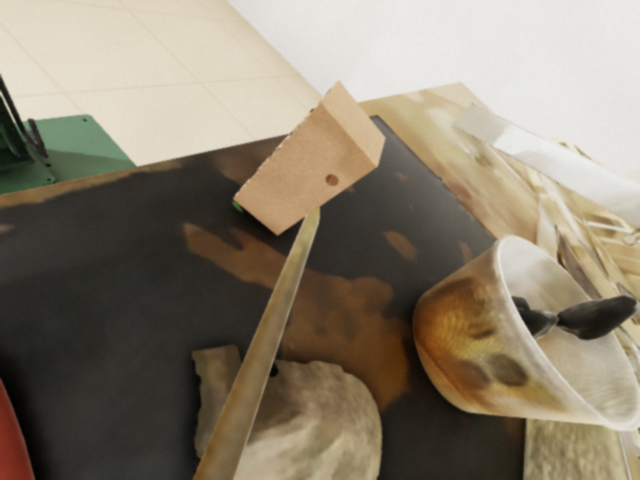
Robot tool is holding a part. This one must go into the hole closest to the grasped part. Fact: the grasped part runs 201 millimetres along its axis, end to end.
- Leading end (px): [317, 205]
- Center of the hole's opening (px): [332, 180]
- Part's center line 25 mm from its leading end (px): [306, 237]
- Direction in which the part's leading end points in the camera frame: [0.16, -0.56, 0.81]
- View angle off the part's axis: 29°
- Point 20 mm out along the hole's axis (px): [321, 202]
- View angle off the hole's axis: 36°
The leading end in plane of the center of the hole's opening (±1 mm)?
No
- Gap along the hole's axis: 30.2 mm
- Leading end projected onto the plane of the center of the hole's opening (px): [334, 170]
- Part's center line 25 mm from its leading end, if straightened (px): [297, 245]
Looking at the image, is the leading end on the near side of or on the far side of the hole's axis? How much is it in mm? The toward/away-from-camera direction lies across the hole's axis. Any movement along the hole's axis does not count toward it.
6.1 mm to the near side
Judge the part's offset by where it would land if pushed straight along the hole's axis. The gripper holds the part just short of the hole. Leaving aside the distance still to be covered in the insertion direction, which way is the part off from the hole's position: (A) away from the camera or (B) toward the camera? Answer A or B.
B
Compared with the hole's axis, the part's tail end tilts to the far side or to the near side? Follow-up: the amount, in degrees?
13° to the near side
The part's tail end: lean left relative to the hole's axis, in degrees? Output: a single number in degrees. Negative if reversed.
-3
